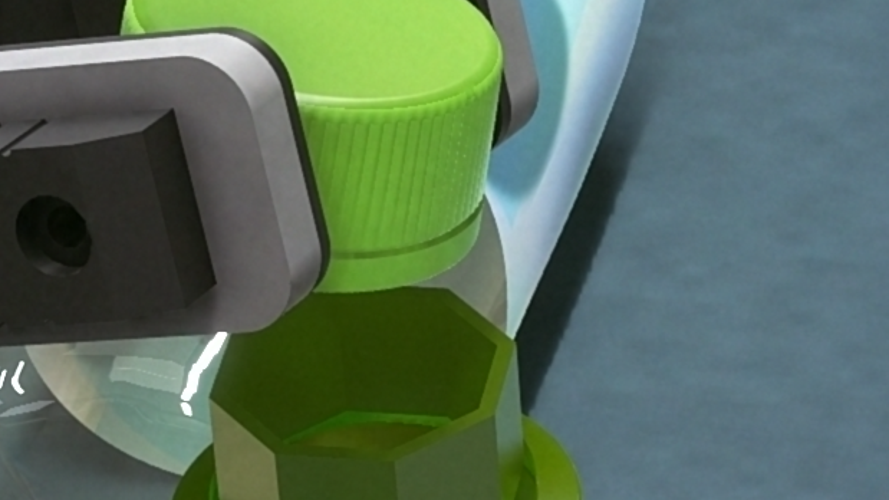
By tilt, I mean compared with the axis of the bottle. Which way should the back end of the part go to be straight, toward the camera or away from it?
Toward the camera, by 7°.
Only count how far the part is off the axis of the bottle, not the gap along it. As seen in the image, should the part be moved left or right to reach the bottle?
Right
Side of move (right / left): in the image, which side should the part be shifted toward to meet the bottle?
Right
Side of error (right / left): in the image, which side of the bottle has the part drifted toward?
Left
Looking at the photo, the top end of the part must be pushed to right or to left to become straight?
left
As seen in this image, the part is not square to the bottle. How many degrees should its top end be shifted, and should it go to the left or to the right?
13 degrees, to the left
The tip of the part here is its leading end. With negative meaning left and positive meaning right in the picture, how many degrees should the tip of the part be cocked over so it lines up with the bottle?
13°
